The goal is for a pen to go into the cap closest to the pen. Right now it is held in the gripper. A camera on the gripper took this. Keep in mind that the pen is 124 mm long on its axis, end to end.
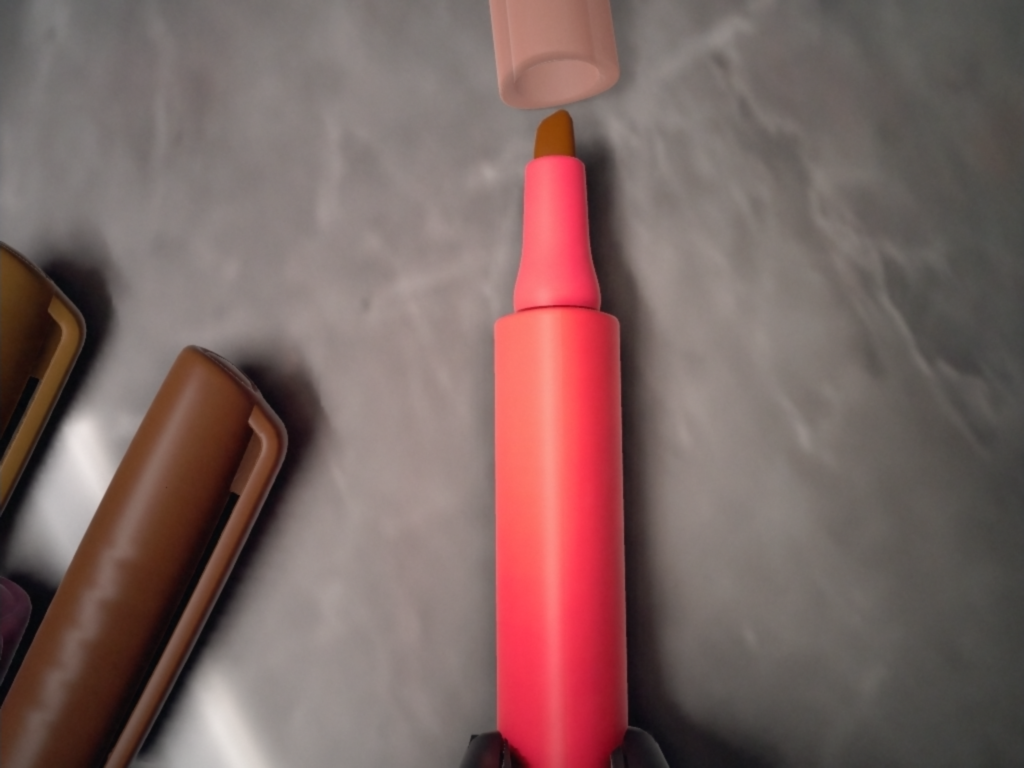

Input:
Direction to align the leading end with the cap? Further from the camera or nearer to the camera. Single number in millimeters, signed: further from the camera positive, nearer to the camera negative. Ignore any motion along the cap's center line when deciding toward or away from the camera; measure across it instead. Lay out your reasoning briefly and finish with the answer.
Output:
Leading end at [557, 109], cap at [556, 82]
Gap along the axis ≈ 4.3 mm
Pushed straight in, it lands at [553, 75]
Its miss has a component of 6.9 px nearer to the camera
Scale that way ≈ 3.63 px/mm
Offset = 6.9 / 3.63 = 1.9 mm
Answer: 1.9
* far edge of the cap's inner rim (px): [558, 100]
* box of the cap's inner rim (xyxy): [515, 61, 598, 101]
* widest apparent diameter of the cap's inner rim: 84 px
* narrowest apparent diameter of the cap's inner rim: 38 px
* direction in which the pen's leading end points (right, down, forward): [-0.01, -1.00, 0.09]
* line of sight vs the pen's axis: 66 degrees
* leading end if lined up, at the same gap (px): [560, 114]
